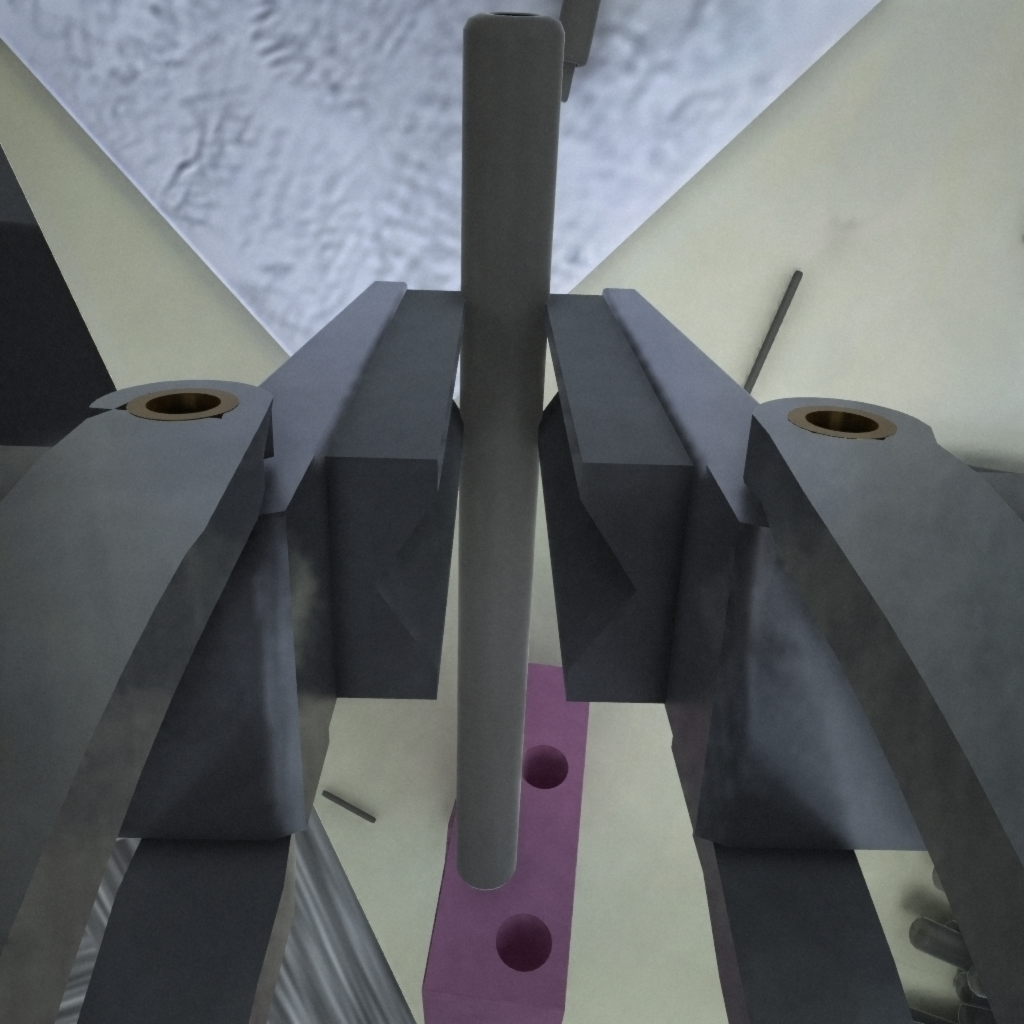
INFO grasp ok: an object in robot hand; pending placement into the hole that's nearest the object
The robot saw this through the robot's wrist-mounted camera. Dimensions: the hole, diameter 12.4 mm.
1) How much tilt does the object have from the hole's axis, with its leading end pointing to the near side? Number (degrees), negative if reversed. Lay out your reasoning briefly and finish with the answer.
Leading end at (485, 868)
50 mm back along its center line: (493, 655)
If it were straight, that would be at (492, 719)
The difference has a component of 70.2 px to the far side
At about 5.65 px/mm, that's 70.2 / 5.65 = 12.4 mm
Its back end leans asin(12.4 / 50) = 14° that way, so its leading end points to the near side
Answer: 14
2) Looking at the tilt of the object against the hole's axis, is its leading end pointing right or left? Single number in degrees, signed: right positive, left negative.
1
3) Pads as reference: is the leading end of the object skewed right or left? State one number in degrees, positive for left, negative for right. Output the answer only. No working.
0
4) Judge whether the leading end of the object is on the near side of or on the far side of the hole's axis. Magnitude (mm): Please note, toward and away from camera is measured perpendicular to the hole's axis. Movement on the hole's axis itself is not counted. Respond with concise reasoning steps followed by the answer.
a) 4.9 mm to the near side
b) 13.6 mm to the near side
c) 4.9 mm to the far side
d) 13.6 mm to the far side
Leading end at (485, 868), hole at (523, 942)
Gap along the axis ≈ 47.0 mm
Pushed straight in, it lands at (481, 961)
Its miss has a component of 23.4 px to the near side
Scale that way ≈ 4.74 px/mm
Offset = 23.4 / 4.74 = 4.9 mm
Answer: a
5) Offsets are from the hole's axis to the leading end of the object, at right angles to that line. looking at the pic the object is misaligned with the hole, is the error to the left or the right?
to the left
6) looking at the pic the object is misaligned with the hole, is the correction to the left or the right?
to the right
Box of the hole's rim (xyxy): [495, 913, 552, 971]
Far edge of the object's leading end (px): (488, 844)
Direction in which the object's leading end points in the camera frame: [-0.04, 0.86, 0.52]
